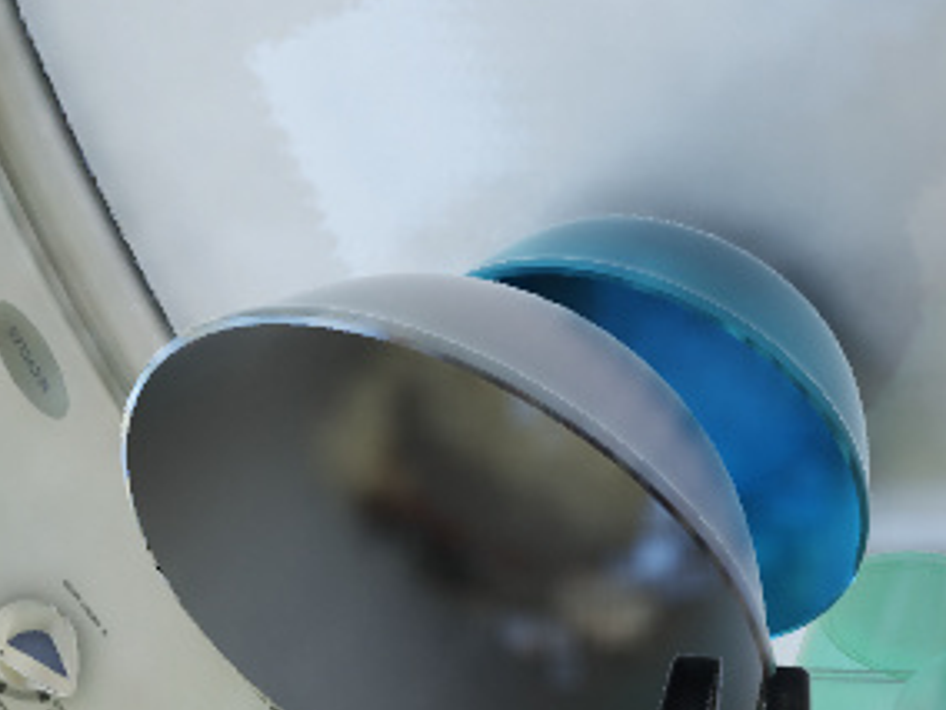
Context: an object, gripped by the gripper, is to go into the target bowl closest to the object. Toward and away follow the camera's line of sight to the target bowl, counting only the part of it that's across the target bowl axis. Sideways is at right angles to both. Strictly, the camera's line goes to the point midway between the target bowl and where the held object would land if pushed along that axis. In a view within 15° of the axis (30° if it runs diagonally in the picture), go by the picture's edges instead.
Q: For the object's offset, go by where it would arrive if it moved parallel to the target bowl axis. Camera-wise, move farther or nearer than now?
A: Farther
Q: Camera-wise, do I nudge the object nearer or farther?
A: farther
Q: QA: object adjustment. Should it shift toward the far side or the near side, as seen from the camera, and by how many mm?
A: Far side, 7.8 mm
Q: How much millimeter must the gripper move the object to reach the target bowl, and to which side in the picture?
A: 20.3 mm to the right
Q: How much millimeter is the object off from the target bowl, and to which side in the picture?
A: 20.3 mm to the left
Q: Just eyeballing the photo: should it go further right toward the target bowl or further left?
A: It should go further right.
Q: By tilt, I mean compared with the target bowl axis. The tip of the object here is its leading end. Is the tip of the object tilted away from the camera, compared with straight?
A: Yes
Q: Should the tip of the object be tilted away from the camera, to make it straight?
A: No
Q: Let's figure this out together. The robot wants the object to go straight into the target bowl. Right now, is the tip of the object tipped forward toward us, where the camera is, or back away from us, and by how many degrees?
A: Back away from us, 6 degrees.
